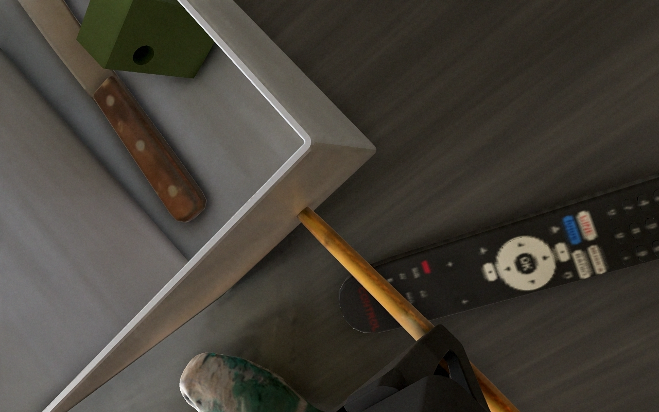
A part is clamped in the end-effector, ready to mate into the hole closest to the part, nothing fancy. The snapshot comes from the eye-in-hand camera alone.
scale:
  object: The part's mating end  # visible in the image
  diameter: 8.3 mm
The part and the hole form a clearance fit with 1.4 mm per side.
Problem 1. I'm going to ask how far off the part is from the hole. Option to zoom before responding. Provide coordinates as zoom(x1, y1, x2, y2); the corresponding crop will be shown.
zoom(70, 0, 400, 330)
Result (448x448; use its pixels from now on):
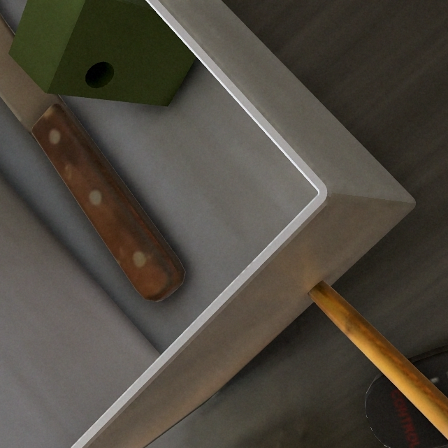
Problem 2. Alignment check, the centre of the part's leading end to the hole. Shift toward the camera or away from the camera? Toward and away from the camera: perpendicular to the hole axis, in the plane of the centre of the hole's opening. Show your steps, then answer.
Leading end at (311, 283), hole at (100, 75)
Gap along the axis ≈ 106.3 mm
Pushed straight in, it lands at (115, 78)
Its miss has a component of 12.3 px away from the camera
Scale that way ≈ 2.04 px/mm
Offset = 12.3 / 2.04 = 6.0 mm
Answer: toward
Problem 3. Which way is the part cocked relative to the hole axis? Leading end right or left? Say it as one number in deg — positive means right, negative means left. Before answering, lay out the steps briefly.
Leading end at (311, 283)
50 mm back along its center line: (414, 385)
If it were straight, that would be at (411, 388)
The difference has a component of 3.8 px right
At about 2.91 px/mm, that's 3.8 / 2.91 = 1.3 mm
Its tail end leans asin(1.3 / 50) = 1° that way, so its leading end points left
Answer: -1
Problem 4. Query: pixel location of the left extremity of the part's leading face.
(304, 291)
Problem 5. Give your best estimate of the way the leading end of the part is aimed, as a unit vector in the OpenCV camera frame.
[-0.71, -0.70, 0.07]
